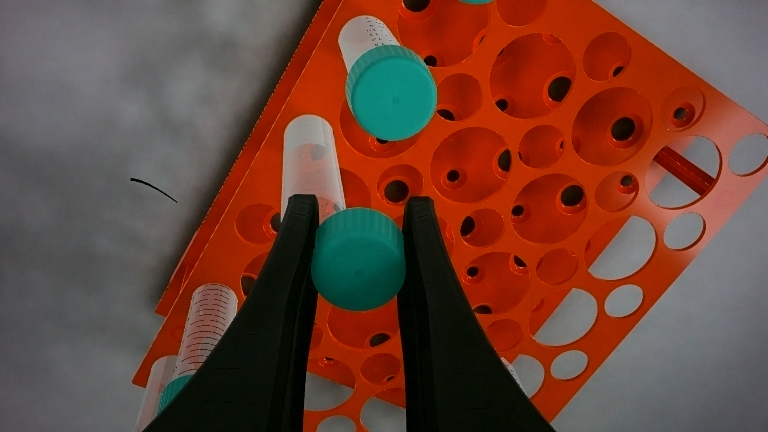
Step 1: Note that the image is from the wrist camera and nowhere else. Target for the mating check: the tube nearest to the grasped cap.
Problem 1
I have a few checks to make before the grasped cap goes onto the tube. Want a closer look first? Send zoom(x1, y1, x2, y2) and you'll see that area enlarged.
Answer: zoom(230, 120, 440, 330)
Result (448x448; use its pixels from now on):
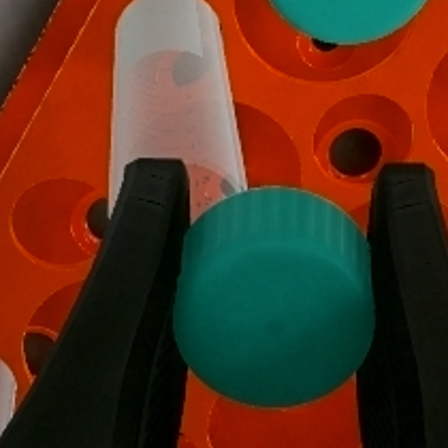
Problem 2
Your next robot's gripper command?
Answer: Swing the grasped cap's tail end 6° right, pivoting on its leading end. Move the grasped cap 9.6 mm left and 1.5 mm to the far side. Then guide it straight on.
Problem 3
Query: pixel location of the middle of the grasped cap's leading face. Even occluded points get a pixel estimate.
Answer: (274, 276)
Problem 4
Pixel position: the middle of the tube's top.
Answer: (180, 222)
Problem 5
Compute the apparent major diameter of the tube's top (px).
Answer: 144 px
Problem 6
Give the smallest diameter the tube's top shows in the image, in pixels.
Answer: 125 px
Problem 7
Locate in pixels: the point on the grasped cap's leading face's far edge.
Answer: (283, 361)
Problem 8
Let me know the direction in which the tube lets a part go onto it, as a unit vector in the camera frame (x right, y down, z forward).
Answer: [-0.13, -0.45, 0.88]
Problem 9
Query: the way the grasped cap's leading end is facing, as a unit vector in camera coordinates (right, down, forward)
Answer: [-0.03, -0.43, 0.90]
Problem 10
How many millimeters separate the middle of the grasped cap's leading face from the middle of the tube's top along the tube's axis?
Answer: 18.0 mm
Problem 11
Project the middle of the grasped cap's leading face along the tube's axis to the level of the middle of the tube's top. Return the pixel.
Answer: (260, 200)
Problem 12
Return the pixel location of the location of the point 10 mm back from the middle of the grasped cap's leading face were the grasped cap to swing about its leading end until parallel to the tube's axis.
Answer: (284, 326)
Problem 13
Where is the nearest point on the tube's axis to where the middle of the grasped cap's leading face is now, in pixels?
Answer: (185, 300)
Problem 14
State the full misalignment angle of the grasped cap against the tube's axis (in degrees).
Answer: 6°
